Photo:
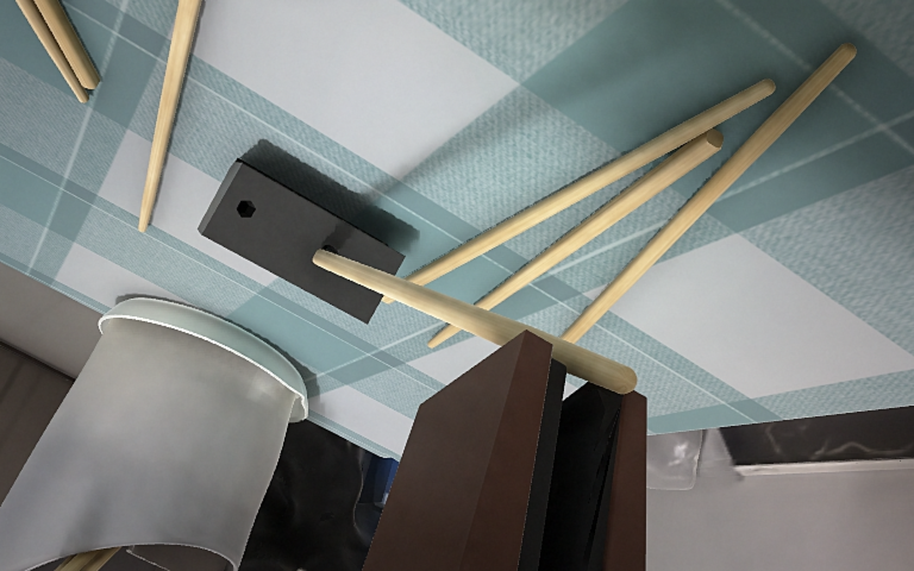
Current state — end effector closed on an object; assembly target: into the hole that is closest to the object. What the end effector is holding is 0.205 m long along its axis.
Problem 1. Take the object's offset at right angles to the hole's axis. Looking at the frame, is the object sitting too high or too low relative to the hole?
Too low
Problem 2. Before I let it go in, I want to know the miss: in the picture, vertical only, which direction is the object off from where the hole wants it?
Down
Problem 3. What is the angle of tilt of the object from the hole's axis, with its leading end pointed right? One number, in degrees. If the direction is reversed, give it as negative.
-1
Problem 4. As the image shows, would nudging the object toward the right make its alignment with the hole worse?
No
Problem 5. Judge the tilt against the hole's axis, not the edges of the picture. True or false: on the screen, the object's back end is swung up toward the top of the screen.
True
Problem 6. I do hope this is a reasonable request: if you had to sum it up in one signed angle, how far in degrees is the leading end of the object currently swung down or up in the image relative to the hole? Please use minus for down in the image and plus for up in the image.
-2°
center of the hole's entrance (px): [328, 255]
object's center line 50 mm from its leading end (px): [354, 271]
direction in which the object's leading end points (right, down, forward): [-0.31, -0.10, 0.95]
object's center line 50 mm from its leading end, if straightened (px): [352, 276]
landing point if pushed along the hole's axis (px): [319, 257]
